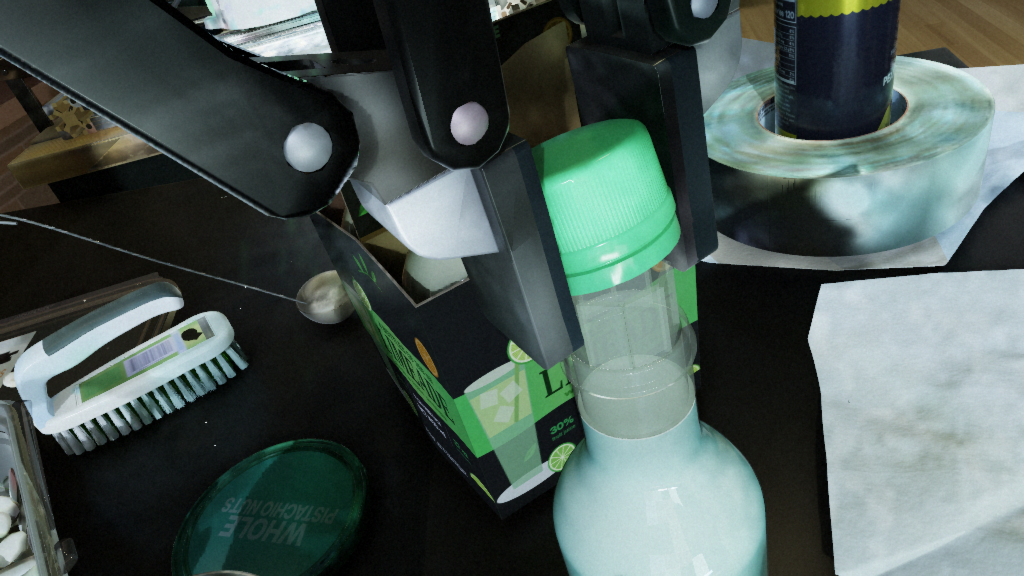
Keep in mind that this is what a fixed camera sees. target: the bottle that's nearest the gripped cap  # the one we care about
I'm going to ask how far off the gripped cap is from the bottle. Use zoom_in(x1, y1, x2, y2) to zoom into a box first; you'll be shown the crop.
zoom_in(490, 70, 830, 410)
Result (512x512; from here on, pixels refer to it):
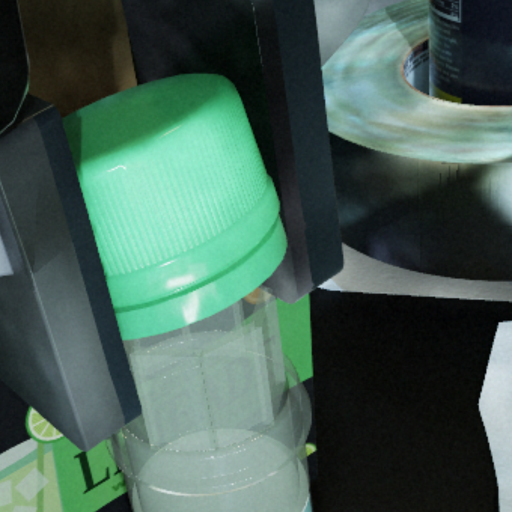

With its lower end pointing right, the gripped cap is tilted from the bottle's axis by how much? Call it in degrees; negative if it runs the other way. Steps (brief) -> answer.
Lower end at (173, 277)
10 mm back along its center line: (141, 195)
If it were straight, that would be at (159, 198)
The difference has a component of 17.0 px left
At about 9.75 px/mm, that's 17.0 / 9.75 = 1.7 mm
Its top leans asin(1.7 / 10) = 10° that way, so its lower end points right
So: 10

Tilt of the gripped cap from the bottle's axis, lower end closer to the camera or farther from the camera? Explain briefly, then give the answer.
If it were straight, the gripped cap would be seen about 56° from end-on
It's seen about 67° from end-on
Its top leans 67 - 56 = 11° farther from the camera, so its lower end points closer to the camera
So: Closer

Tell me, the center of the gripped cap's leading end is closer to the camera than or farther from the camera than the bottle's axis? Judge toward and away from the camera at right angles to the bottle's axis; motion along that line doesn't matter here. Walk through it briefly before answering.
Lower end at (173, 277), bottle at (184, 303)
Gap along the axis ≈ 7.6 mm
Pushed straight on, it lands at (184, 332)
Its miss has a component of 29.1 px closer to the camera
Scale that way ≈ 5.18 px/mm
Offset = 29.1 / 5.18 = 5.6 mm
So: Closer

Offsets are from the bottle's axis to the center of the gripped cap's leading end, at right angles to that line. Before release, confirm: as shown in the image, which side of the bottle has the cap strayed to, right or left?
Left
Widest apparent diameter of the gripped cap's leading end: 235 px
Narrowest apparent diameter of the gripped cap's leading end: 92 px
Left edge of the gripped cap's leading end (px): (66, 315)
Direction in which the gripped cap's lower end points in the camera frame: [0.39, 0.83, 0.39]
